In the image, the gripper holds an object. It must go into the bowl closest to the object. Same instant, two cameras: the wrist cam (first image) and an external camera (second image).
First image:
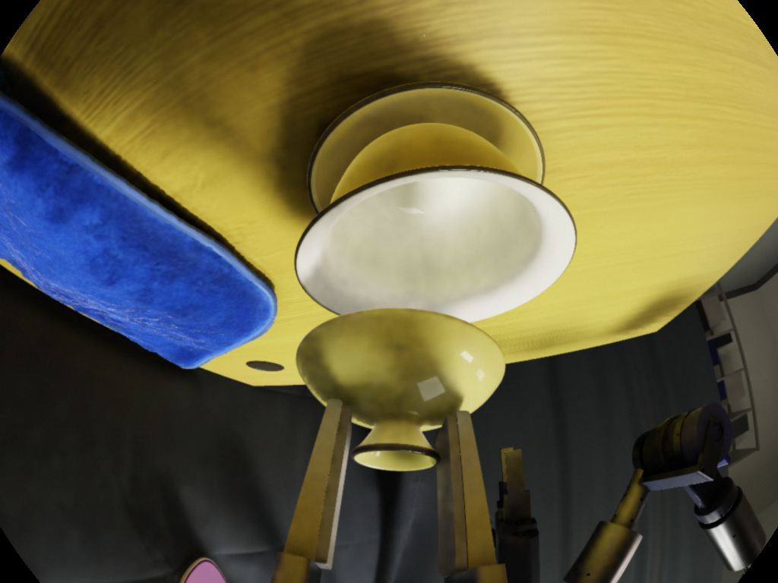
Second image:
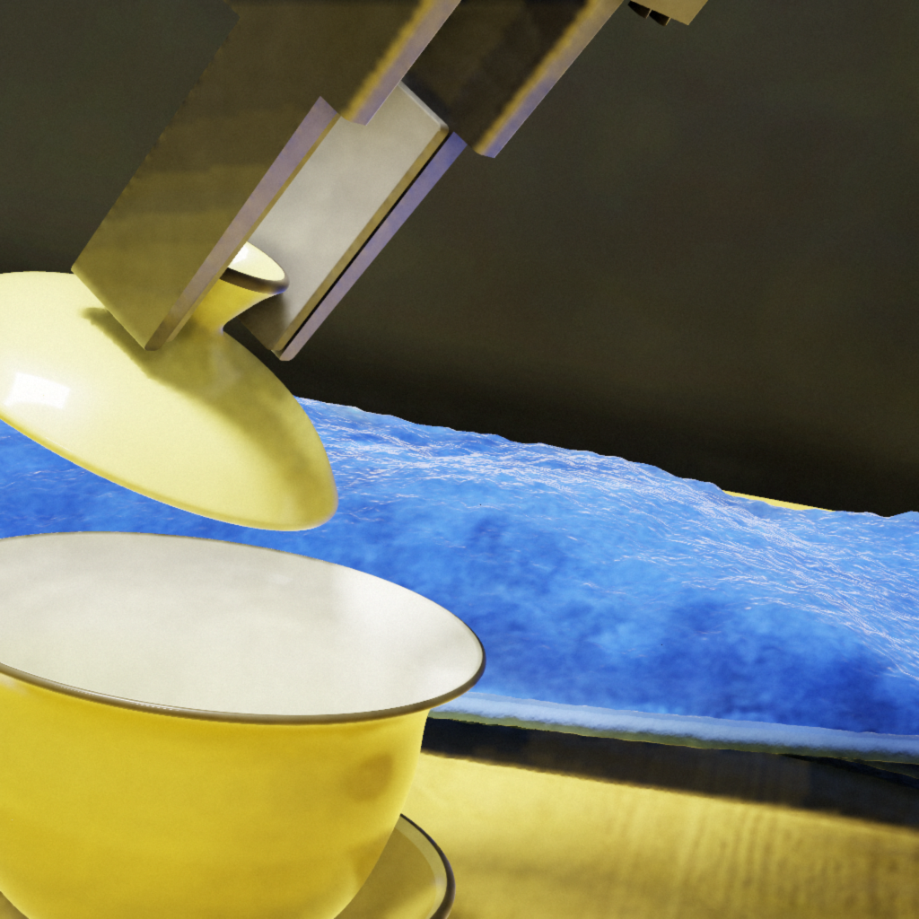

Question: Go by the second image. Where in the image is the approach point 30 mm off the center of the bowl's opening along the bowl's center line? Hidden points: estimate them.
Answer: (227, 432)
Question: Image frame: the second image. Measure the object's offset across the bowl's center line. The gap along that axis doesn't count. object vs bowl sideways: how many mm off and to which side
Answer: 15.8 mm, left
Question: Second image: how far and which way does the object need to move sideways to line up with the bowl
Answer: 15.8 mm right
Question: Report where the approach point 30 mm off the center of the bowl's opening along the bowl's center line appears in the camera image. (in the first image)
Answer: (449, 369)
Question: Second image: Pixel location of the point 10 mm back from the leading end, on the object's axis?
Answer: (154, 359)
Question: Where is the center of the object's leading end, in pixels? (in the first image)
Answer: (399, 376)
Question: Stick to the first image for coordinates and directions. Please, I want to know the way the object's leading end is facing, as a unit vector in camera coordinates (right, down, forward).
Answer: [0.06, -0.70, 0.71]
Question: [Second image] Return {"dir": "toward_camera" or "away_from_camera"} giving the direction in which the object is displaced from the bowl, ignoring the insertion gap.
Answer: {"dir": "away_from_camera"}
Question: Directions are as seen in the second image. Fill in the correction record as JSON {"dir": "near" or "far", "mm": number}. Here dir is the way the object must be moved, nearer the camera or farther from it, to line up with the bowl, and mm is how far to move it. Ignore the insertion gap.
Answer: {"dir": "near", "mm": 24.6}
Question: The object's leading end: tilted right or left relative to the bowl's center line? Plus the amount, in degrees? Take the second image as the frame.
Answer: left, 18°
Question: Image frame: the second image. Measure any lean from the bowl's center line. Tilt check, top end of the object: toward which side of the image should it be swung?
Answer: Left
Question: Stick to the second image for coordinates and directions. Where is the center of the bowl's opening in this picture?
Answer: (203, 616)
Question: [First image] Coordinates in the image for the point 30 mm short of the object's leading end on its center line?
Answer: (395, 456)
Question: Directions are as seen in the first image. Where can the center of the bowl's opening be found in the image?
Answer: (439, 277)
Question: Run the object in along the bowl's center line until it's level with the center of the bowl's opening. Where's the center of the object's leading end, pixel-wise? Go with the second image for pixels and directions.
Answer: (111, 561)
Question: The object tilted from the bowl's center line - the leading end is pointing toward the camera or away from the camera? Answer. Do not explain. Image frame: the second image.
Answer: away
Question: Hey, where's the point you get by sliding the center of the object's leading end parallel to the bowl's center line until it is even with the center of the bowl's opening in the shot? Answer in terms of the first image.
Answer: (396, 312)
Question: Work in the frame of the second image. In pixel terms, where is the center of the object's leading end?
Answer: (129, 412)
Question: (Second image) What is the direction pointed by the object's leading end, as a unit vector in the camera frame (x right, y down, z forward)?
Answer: [-0.46, 0.86, 0.24]
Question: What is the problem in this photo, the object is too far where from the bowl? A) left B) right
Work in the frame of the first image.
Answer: A
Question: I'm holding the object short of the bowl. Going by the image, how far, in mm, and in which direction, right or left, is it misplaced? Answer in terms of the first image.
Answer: 16.0 mm, left
